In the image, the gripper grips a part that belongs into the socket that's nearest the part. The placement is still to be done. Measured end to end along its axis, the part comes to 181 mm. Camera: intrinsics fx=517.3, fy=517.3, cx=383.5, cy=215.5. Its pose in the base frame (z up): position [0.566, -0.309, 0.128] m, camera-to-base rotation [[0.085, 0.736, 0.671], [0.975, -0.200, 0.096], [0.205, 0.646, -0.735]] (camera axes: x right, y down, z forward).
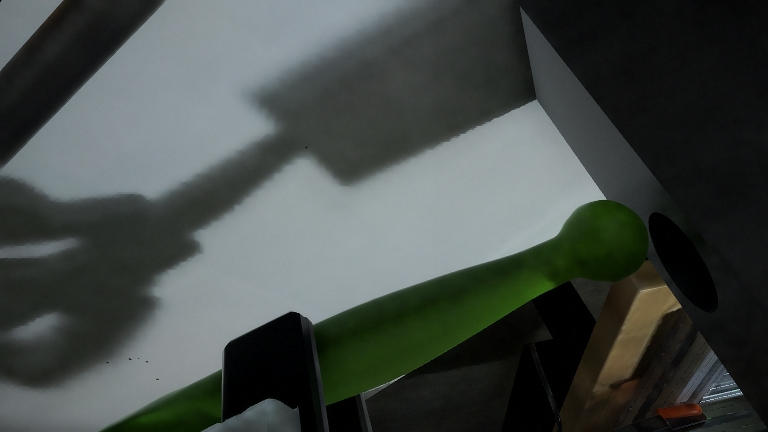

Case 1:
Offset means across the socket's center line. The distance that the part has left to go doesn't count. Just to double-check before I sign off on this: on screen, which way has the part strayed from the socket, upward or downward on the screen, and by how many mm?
Upward, 9.8 mm
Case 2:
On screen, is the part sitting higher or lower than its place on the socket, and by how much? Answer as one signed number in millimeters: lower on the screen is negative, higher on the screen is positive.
+9.8 mm
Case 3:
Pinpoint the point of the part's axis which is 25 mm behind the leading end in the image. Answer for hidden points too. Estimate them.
(532, 271)
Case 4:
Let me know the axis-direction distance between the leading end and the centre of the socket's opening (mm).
3.1
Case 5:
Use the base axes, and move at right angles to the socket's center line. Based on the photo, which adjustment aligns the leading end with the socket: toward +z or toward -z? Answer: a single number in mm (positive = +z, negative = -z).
6.8
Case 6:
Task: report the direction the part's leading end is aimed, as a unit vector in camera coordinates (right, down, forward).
[0.89, -0.41, -0.19]
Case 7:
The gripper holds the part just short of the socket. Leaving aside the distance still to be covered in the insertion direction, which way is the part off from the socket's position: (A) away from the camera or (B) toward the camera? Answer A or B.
B
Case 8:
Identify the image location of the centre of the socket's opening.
(680, 262)
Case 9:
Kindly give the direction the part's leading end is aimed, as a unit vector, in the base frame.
[-0.35, 0.94, 0.06]
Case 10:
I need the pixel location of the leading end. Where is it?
(644, 225)
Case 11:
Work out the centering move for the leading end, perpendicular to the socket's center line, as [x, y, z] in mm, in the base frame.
[7.1, 2.7, 6.8]
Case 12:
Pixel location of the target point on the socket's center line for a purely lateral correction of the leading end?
(666, 268)
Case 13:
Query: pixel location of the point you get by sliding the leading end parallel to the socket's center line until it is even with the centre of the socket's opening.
(658, 219)
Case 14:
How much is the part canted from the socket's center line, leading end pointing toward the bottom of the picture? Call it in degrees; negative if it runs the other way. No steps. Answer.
3
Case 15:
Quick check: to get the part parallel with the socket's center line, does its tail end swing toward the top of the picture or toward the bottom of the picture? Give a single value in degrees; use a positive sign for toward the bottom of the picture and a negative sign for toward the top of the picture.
3
